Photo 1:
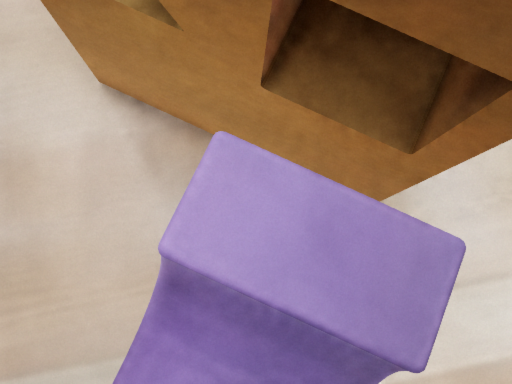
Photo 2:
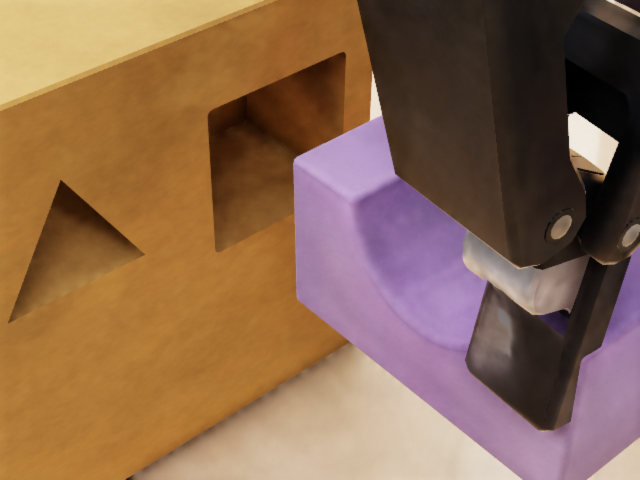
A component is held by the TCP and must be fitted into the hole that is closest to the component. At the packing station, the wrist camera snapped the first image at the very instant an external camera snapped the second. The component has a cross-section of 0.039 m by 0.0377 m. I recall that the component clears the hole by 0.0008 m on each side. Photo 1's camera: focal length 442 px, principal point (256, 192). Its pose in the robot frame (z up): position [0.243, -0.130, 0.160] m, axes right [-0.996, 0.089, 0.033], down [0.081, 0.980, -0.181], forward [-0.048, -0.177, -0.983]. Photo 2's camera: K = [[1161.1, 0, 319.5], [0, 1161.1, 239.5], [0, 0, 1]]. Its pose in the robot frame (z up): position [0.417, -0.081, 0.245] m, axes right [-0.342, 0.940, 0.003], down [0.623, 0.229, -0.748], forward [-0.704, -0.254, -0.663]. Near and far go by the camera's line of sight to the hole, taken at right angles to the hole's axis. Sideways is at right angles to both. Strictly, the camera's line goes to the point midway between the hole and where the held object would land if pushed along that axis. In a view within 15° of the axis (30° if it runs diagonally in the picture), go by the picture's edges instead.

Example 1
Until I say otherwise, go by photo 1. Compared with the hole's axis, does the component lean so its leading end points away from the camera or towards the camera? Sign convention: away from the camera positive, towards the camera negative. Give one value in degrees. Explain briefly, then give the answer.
If it were straight, the component would be seen about 78° from end-on
It's seen about 76° from end-on
Its tail end leans 78 - 76 = 2° towards the camera, so its leading end points away from the camera
Final answer: 2
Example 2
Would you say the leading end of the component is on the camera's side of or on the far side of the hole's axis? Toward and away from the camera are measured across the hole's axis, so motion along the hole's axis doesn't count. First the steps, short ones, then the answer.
Photo 1: leading end at (315, 207), hole at (358, 86)
Photo 2: leading end at (358, 196), hole at (279, 153)
Let g be the gap along the axis, d the offset away from photo 1's camera, and s the offset to the right in photo 1
s ≈ 1.7 mm
In photo 1 it looks 21.7 mm out along the axis: 0.89 g + 0.46 d - 0.01 s = 21.7
In photo 2 it looks -2.7 mm across the axis (down is positive): 0.56 d - 0.83 s = -2.7
Solving: g = 25.6 mm, d = -2.3 mm
Final answer: camera's side
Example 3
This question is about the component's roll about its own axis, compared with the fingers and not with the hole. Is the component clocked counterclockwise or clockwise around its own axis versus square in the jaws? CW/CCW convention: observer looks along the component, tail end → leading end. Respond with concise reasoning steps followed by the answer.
Across its leading end, its midline runs from (219, 163) to (413, 251)
Square in the fingers, that would run from (220, 158) to (403, 252)
So it's rolled about 11° counterclockwise
Final answer: counterclockwise
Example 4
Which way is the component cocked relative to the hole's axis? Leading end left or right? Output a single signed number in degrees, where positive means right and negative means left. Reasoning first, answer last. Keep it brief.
Leading end at (315, 207)
30 mm back along its center line: (245, 371)
If it were straight, that would be at (244, 369)
The difference has a component of 1.5 px right
At about 6.16 px/mm, that's 1.5 / 6.16 = 0.2 mm
Its tail end leans asin(0.2 / 30) = 0° that way
Final answer: 0
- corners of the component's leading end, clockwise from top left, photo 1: (216, 124), (473, 240), (376, 258), (220, 186)
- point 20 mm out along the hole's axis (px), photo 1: (317, 177)
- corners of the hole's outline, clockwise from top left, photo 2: (207, 111), (346, 50), (341, 188), (215, 254)
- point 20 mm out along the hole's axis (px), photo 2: (336, 195)
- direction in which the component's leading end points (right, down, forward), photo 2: [-0.65, -0.48, 0.59]
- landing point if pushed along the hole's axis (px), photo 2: (285, 142)
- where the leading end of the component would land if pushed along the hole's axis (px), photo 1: (369, 84)
